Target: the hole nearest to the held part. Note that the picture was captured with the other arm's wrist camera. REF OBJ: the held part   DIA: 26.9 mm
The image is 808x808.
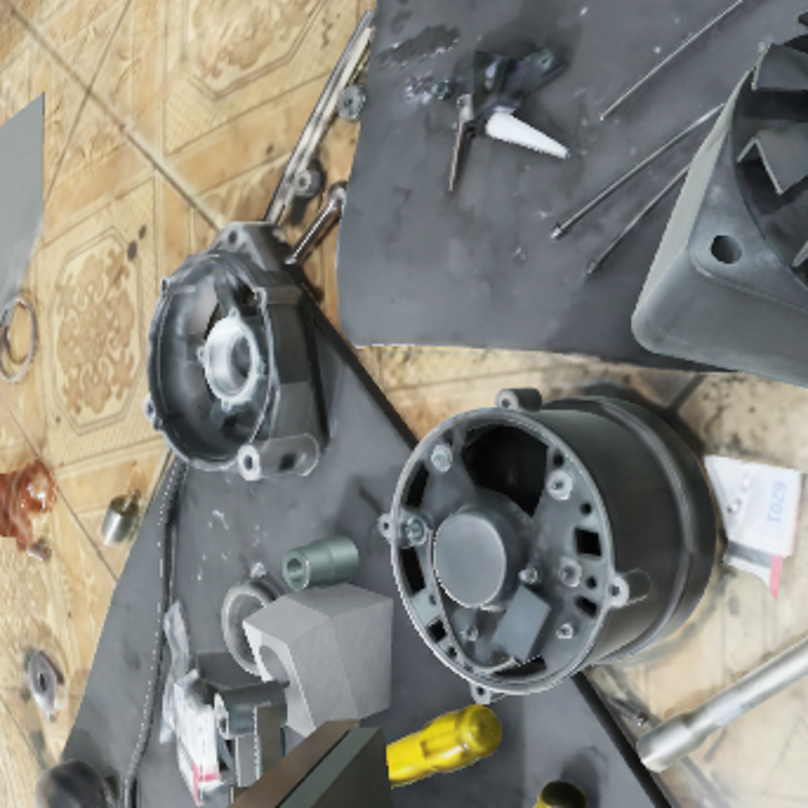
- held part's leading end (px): [279, 702]
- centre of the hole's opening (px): [274, 666]
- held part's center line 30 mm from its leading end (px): [228, 713]
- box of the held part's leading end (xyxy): [271, 679, 287, 726]
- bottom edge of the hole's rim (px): [287, 687]
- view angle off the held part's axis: 73.0°
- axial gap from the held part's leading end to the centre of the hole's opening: 9.7 mm
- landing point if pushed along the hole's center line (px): [292, 693]
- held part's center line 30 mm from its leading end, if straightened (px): [237, 732]
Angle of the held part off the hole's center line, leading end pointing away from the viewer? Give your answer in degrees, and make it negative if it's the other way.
-1.2
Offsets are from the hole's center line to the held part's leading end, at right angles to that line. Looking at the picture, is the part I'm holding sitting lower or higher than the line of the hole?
lower
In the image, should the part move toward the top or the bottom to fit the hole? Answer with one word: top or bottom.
top
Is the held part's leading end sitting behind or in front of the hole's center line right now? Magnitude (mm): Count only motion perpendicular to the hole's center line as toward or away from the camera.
Hard to tell from this view: probably between 10.0 mm in front and 7.0 mm behind. A closer look or another angle would help.
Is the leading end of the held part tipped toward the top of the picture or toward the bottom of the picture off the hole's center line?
down
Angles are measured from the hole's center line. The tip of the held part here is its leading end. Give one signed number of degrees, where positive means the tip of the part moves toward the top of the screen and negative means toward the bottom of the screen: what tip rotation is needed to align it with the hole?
21.9
